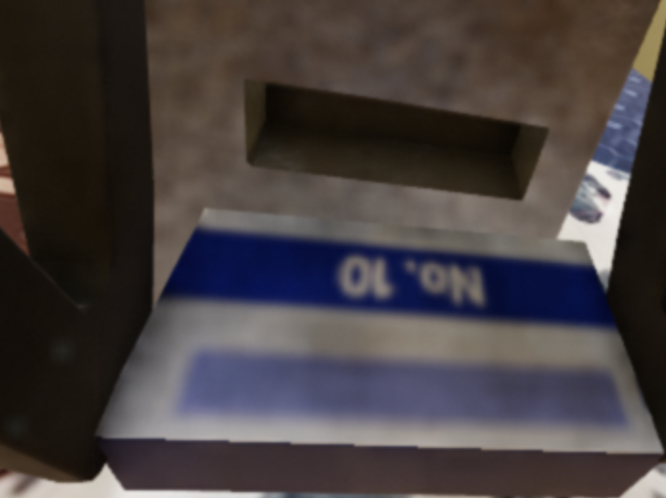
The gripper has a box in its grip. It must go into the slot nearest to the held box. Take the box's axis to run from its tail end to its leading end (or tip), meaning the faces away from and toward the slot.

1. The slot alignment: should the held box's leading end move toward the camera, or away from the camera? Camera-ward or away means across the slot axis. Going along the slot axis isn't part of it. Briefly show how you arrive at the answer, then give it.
Leading end at (400, 255), slot at (397, 145)
Gap along the axis ≈ 33.3 mm
Pushed straight in, it lands at (403, 129)
Its miss has a component of 16.2 px toward the camera
Scale that way ≈ 4.57 px/mm
Offset = 16.2 / 4.57 = 3.5 mm
So: away
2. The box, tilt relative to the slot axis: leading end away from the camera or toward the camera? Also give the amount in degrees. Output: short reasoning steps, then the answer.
If it were straight, the box would be seen about 44° from end-on
It's seen about 50° from end-on
Its tail end leans 50 - 44 = 6° away from the camera, so its leading end points toward the camera
So: toward, 6 deg
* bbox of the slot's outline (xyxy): [243, 78, 550, 201]
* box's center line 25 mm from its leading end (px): (394, 446)
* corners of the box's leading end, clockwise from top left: (202, 204), (587, 239), (556, 296), (215, 272)
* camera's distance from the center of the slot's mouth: 10.1 cm
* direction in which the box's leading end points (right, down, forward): [-0.05, -0.68, 0.73]
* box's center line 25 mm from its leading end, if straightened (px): (395, 435)
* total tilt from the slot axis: 5 deg
